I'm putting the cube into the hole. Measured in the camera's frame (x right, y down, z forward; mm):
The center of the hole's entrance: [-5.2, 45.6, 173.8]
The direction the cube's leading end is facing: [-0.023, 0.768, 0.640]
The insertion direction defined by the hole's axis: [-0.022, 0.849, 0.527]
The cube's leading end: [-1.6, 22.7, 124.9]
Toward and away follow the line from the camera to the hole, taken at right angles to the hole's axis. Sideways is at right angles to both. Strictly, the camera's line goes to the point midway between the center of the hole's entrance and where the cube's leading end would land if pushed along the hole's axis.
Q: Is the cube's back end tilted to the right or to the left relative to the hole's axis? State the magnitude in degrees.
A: 0°
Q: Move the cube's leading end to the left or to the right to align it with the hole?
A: left
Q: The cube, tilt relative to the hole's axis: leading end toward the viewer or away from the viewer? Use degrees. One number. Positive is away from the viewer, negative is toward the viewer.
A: 8
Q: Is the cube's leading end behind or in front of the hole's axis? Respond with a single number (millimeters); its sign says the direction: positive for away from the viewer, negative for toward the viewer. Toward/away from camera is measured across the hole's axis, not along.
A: -29.5
